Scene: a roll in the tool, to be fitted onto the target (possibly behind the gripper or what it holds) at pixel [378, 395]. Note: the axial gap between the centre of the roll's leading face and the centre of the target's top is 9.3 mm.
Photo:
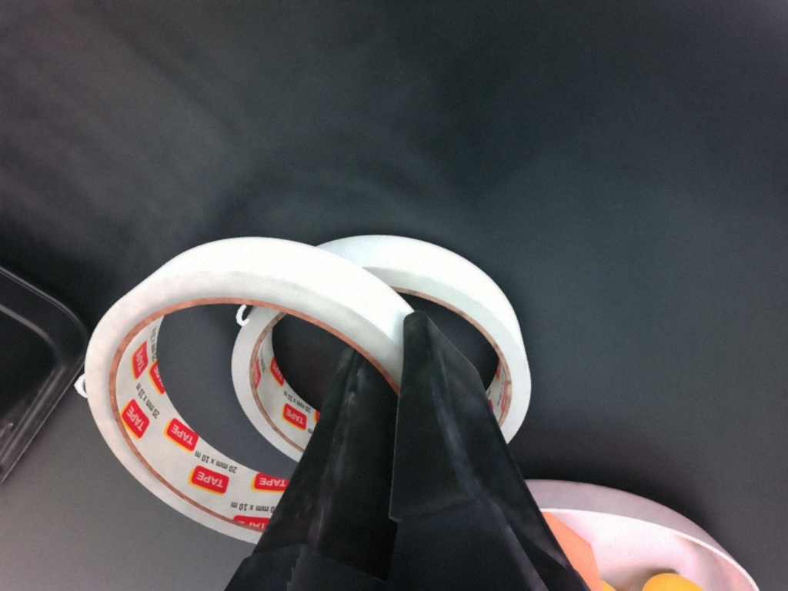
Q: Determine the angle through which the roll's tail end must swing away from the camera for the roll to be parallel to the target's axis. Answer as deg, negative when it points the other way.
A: +3
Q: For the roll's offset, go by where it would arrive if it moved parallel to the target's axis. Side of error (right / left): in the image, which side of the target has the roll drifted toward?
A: Left
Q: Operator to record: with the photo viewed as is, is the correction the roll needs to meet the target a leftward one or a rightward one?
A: Rightward
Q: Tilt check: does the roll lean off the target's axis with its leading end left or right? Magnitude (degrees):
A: 5 deg right
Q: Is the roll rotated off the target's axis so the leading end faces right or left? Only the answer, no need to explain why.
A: Right
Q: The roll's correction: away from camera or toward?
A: Away from the camera.
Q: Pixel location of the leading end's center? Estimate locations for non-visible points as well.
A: (286, 389)
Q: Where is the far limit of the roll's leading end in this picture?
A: (266, 491)
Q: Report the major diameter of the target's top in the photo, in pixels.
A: 301
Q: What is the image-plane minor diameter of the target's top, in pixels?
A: 217
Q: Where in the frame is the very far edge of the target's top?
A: (349, 483)
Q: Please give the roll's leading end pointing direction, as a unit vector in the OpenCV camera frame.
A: [0.15, -0.48, 0.86]
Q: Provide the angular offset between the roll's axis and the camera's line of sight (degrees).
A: 45
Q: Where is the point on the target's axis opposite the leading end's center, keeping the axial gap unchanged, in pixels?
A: (374, 418)
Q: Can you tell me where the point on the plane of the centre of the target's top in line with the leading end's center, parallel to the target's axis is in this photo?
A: (294, 366)
